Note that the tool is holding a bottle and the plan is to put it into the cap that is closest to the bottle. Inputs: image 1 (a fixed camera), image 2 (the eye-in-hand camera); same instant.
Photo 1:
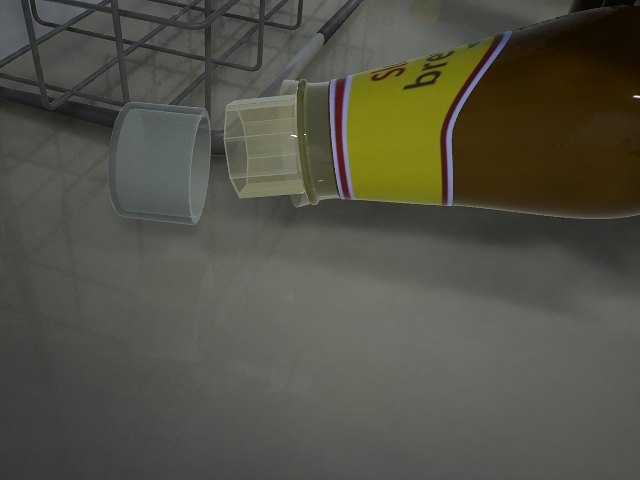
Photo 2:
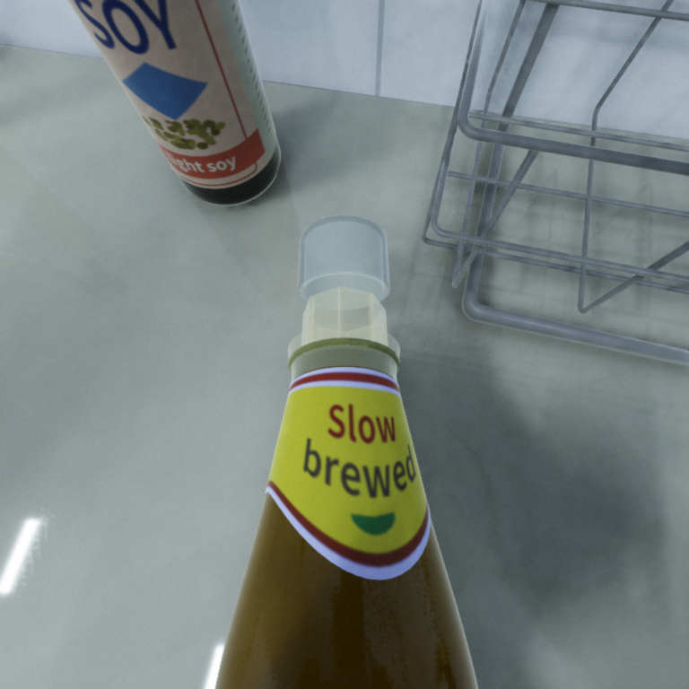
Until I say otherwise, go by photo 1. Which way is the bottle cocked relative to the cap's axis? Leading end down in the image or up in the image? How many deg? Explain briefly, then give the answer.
Leading end at [236, 149]
50 mm back along its center line: [425, 131]
If it were straight, that would be at [422, 168]
The difference has a component of 35.8 px up in the image
At about 3.84 px/mm, that's 35.8 / 3.84 = 9.3 mm
Its back end leans asin(9.3 / 50) = 11° that way, so its leading end points down in the image
Answer: down, 11°

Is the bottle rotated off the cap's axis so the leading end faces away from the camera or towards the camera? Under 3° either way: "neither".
away

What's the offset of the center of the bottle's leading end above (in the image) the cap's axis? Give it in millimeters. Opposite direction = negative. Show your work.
Leading end at [236, 149], cap at [200, 167]
Gap along the axis ≈ 9.8 mm
Pushed straight in, it lands at [200, 145]
Its miss has a component of 21.8 px up in the image
Scale that way ≈ 3.72 px/mm
Offset = 21.8 / 3.72 = 5.9 mm
Answer: 5.9

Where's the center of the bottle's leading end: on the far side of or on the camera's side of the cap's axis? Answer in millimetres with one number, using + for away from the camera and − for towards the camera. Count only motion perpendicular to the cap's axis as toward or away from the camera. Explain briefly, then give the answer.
Photo 1: leading end at [236, 149], cap at [200, 167]
Photo 2: leading end at [344, 312], cap at [343, 292]
Let g be the gap along the axis, d the offset away from photo 1's camera, and s the offset downward in photo 1
s ≈ -5.9 mm
In photo 1 it looks 9.1 mm out along the axis: 0.99 g + 0.17 d = 9.1
In photo 2 it looks 0.0 mm across the axis (right is positive): 0.86 d - 0.51 s = 0.0
Solving: g = 9.8 mm, d = -3.5 mm
Answer: -3.5
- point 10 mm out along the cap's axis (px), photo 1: [237, 171]
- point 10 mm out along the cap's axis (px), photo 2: [344, 320]
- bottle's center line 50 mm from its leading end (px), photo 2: [345, 474]
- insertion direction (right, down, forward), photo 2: [-0.01, -0.96, 0.29]
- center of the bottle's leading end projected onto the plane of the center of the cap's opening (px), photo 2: [343, 284]

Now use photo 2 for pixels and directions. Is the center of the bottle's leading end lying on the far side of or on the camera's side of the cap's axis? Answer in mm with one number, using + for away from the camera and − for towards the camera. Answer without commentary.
-6.8
